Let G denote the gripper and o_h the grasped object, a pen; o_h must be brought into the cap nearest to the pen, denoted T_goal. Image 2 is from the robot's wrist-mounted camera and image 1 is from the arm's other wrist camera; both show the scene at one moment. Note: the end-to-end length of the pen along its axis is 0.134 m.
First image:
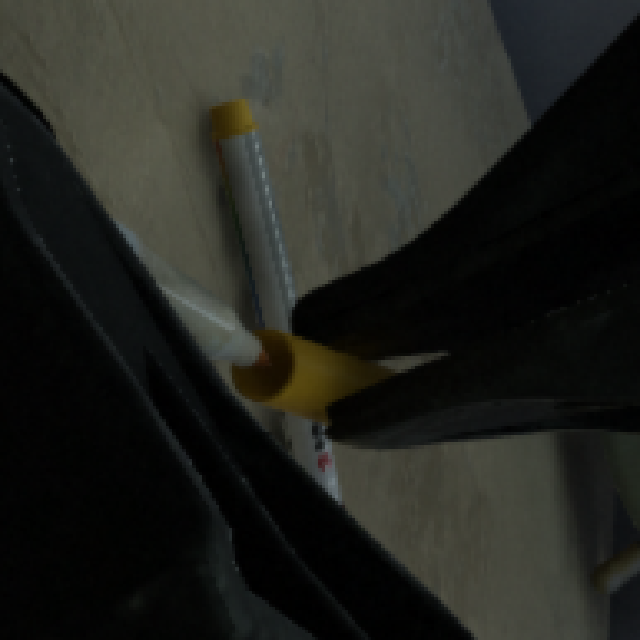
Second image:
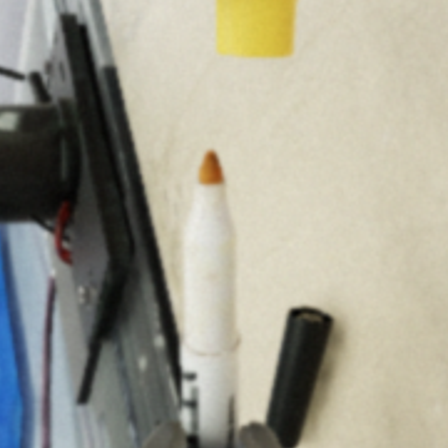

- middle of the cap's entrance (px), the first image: (263,365)
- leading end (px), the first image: (266,363)
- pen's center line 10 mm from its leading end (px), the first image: (224,337)
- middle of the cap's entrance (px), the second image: (255,53)
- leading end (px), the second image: (211,150)
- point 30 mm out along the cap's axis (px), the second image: (251,247)
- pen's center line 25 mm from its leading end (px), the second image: (210,294)
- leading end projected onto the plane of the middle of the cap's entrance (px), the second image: (211,57)
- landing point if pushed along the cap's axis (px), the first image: (311,378)
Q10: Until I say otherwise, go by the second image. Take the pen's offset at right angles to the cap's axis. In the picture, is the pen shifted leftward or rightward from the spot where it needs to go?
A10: It's shifted leftward.
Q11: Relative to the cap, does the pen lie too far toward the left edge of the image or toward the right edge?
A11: It lies too far toward the left edge.
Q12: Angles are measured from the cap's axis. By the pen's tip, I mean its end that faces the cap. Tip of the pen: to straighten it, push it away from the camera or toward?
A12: Away
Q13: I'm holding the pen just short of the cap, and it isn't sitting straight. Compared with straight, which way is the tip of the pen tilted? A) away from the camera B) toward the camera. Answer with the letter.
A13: B
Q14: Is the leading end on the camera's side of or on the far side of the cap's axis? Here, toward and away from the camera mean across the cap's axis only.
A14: camera's side
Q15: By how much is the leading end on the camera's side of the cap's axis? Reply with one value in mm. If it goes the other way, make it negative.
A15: 6
